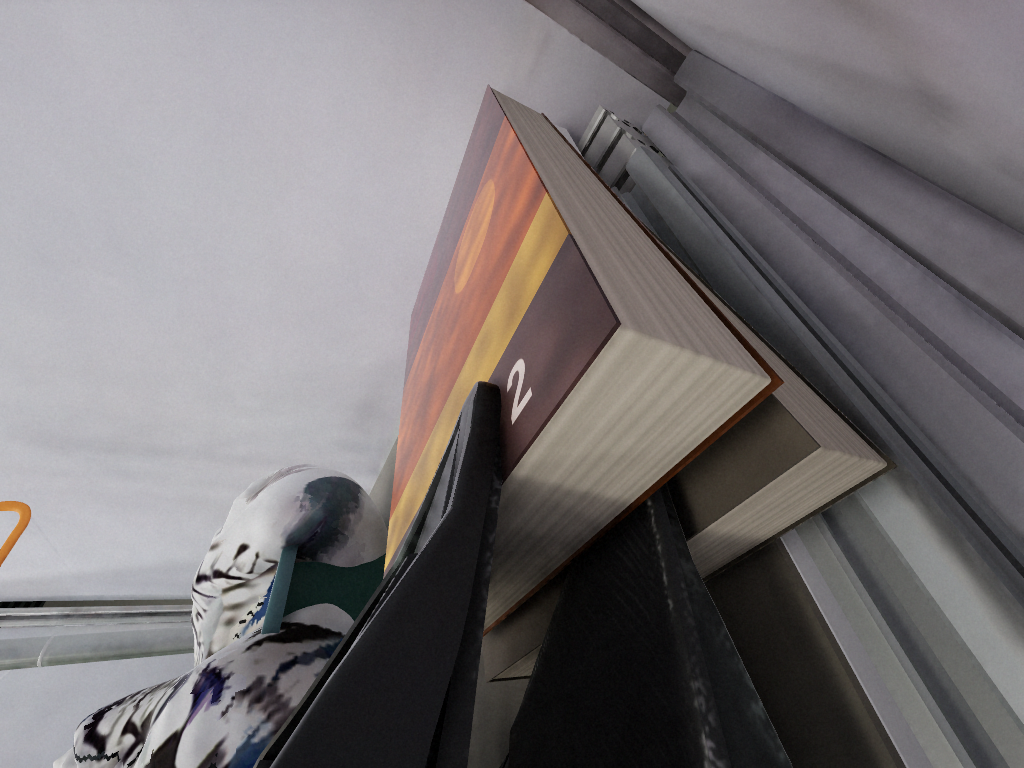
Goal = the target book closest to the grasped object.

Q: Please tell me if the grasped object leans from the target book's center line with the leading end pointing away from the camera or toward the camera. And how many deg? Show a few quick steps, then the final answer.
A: Leading end at [509, 336]
20 mm back along its center line: [462, 322]
If it were straight, that would be at [463, 323]
The difference has a component of 0.6 px away from the camera
At about 0.69 px/mm, that's 0.6 / 0.69 = 0.9 mm
Its rear end leans asin(0.9 / 20) = 3° that way, so its leading end points toward the camera
Final answer: Toward, 3°
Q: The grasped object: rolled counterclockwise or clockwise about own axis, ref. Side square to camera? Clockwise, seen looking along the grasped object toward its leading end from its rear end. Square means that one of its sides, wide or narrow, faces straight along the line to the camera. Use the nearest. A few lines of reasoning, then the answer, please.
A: Across its leading end, its midline runs from [456, 436] to [597, 173]
Square to the camera, that would run from [465, 486] to [557, 172]
So it's rolled about 33° clockwise
Final answer: Clockwise
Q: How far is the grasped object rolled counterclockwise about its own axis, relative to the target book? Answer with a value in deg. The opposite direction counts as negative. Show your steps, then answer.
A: Across its leading end, its midline runs from [456, 436] to [597, 173]
Matched to the target book, that would run from [456, 439] to [595, 171]
So it's rolled about 1° clockwise
Final answer: -1
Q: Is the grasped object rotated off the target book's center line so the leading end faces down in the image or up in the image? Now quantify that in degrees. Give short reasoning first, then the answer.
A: Leading end at [509, 336]
20 mm back along its center line: [462, 322]
If it were straight, that would be at [463, 323]
The difference has a component of 0.3 px up in the image
At about 2.63 px/mm, that's 0.3 / 2.63 = 0.1 mm
Its rear end leans asin(0.1 / 20) = 0° that way
Final answer: 0°
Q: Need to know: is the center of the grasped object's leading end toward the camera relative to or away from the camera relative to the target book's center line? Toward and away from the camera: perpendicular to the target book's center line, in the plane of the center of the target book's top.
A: Toward
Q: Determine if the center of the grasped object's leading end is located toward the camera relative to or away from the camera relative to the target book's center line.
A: Toward
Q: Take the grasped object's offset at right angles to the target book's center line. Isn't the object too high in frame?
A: Yes
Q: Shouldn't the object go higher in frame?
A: No
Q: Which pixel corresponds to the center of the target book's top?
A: [516, 352]
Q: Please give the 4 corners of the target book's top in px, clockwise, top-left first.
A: [536, 135], [821, 446], [485, 686], [450, 332]
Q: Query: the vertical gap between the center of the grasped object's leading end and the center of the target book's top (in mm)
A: 7.0 mm
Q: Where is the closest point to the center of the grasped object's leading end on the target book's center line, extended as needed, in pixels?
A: [501, 348]
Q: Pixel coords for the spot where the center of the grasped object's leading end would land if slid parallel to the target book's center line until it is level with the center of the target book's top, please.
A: [524, 340]
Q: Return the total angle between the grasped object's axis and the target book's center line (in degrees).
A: 3°
